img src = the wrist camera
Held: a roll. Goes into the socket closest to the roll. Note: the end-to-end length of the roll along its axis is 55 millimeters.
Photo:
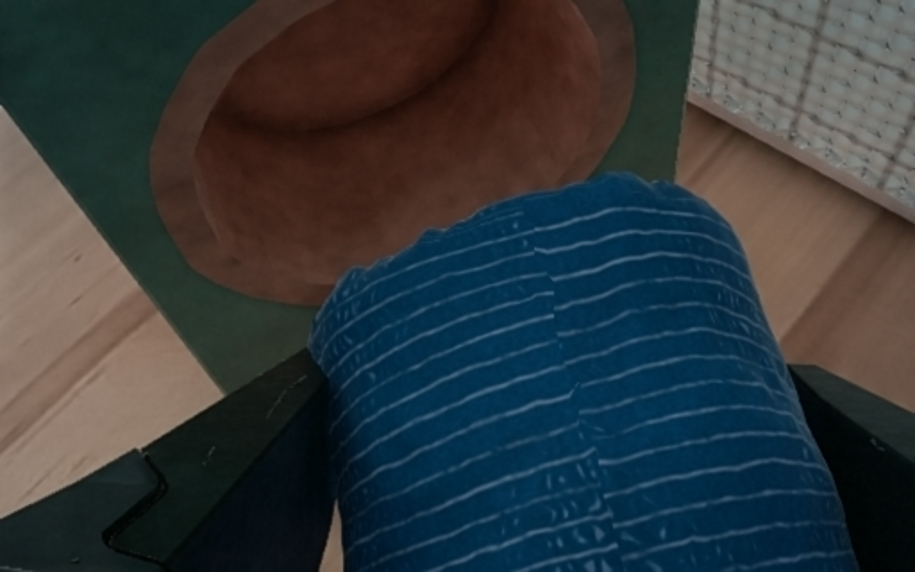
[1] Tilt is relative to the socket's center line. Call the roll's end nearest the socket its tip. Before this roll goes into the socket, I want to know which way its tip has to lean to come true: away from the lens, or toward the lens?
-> Away from the lens
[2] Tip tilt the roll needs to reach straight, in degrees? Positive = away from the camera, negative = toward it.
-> +6°
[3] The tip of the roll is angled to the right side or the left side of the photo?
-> It is angled to the right side.
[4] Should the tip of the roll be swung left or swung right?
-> It should be swung left.
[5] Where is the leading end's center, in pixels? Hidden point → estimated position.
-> [515, 279]
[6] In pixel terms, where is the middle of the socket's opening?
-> [408, 149]
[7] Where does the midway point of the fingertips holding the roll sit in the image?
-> [553, 397]
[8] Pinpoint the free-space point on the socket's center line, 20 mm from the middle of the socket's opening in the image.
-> [463, 267]
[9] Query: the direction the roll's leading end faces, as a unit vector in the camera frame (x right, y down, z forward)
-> [-0.20, -0.89, 0.41]
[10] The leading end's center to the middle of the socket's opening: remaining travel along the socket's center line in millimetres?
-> 24.1 mm
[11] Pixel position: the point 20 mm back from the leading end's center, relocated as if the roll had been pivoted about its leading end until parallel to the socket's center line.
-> [588, 426]
